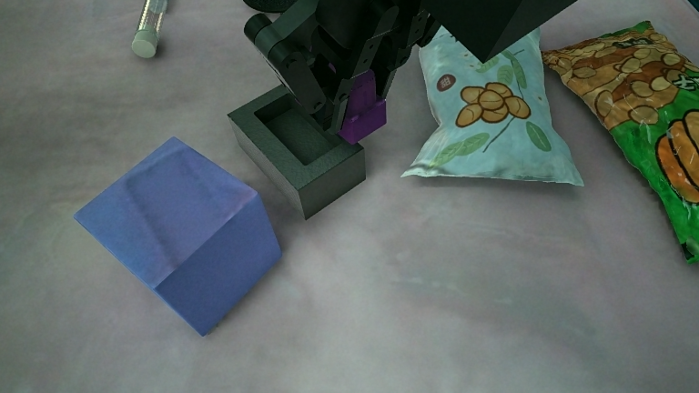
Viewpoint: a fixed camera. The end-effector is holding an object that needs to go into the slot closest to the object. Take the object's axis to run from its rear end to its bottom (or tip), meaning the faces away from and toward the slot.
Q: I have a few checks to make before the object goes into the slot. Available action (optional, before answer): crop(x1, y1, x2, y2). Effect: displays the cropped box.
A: crop(220, 0, 540, 320)
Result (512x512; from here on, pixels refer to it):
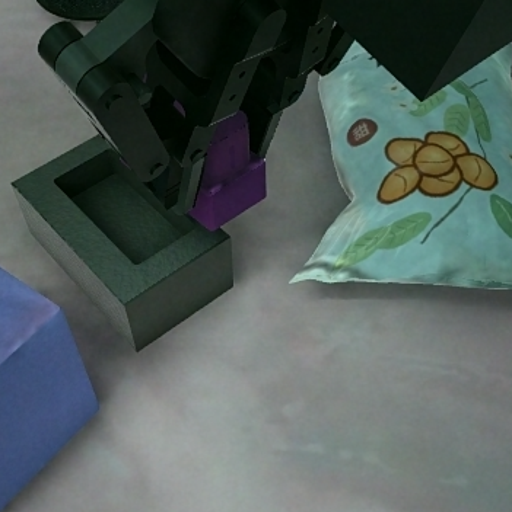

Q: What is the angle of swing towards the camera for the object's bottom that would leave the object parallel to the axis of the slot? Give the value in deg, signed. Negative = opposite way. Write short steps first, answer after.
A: Bottom at (191, 178)
30 mm back along its center line: (183, 117)
If it were straight, that would be at (185, 122)
The difference has a component of 4.7 px further from the camera
At about 1.73 px/mm, that's 4.7 / 1.73 = 2.7 mm
Its rear end leans asin(2.7 / 30) = 5° that way, so its bottom points nearer to the camera
=> -5

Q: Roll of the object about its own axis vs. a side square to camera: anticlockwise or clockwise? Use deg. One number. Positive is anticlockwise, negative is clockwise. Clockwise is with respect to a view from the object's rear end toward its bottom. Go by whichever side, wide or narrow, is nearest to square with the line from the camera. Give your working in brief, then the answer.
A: Across its bottom, its midline runs from (163, 194) to (218, 161)
Square to the camera, that would run from (155, 182) to (226, 173)
So it's rolled about 34° anticlockwise
=> 34

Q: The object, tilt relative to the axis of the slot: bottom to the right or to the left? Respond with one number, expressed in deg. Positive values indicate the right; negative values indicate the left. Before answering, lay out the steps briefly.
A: Bottom at (191, 178)
30 mm back along its center line: (183, 117)
If it were straight, that would be at (185, 122)
The difference has a component of 0.4 px to the left
At about 2.58 px/mm, that's 0.4 / 2.58 = 0.2 mm
Its rear end leans asin(0.2 / 30) = 0° that way
=> 0

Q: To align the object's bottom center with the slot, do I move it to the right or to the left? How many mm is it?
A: Left, 30.4 mm

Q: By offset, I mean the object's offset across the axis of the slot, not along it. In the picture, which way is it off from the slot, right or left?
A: right

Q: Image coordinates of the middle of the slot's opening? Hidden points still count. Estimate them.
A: (122, 203)

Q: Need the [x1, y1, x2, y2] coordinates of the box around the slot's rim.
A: [51, 147, 197, 266]

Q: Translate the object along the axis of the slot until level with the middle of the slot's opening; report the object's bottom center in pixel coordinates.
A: (192, 188)
